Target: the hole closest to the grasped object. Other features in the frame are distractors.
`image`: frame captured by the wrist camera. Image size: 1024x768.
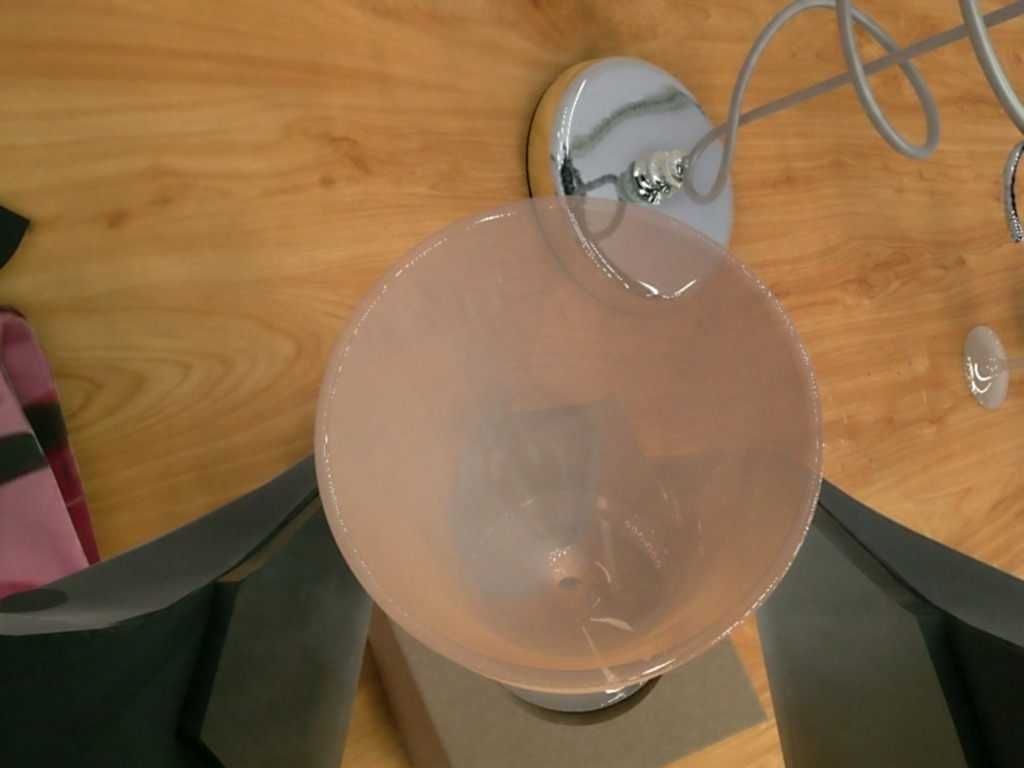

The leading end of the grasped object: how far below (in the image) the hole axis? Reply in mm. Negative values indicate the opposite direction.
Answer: -13.6

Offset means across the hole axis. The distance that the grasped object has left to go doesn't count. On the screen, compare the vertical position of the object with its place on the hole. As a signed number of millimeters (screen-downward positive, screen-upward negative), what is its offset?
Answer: -13.6 mm

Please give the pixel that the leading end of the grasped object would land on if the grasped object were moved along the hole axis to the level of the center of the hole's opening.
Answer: (570, 584)

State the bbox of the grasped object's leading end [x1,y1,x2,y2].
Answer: [464, 491, 679, 710]

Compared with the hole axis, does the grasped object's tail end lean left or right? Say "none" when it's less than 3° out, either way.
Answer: none

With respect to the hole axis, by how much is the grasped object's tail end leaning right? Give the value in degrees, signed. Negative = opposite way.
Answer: -1

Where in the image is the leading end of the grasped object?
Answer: (571, 596)

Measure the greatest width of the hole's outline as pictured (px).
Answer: 204 px

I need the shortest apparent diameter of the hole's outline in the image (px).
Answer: 198 px

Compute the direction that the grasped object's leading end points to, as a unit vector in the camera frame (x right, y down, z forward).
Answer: [0.07, 0.31, 0.95]

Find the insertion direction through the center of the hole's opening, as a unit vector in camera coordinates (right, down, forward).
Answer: [0.06, 0.09, 0.99]

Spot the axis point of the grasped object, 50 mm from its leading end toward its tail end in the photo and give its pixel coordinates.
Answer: (570, 580)

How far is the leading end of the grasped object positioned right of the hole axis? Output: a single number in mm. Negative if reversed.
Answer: -1.3

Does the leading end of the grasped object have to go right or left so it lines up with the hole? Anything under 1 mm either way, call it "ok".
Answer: right

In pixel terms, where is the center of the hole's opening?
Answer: (574, 623)

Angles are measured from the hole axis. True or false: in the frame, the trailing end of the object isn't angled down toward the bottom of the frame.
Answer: True

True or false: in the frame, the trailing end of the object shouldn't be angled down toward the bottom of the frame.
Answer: False

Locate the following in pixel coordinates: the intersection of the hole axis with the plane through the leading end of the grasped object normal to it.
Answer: (575, 639)
